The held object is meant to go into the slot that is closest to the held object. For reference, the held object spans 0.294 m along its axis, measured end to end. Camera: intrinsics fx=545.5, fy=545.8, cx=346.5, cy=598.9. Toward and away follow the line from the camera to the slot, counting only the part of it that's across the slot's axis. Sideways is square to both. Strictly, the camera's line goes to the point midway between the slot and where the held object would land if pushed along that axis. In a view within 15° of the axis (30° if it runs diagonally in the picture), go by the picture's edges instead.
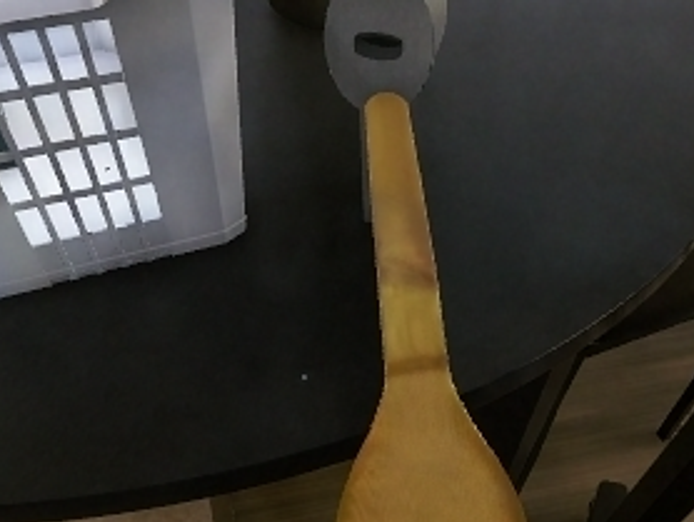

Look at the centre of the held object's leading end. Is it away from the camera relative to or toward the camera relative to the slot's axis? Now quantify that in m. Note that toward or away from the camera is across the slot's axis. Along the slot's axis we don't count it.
away, 0.009 m
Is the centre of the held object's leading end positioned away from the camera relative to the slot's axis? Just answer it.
yes
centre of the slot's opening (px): (378, 46)
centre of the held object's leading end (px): (385, 100)
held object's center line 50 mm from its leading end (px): (392, 167)
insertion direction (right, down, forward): [0.24, -0.88, 0.41]
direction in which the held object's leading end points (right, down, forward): [-0.03, -0.93, 0.37]
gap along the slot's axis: 0.013 m
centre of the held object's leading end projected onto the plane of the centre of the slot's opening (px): (391, 86)
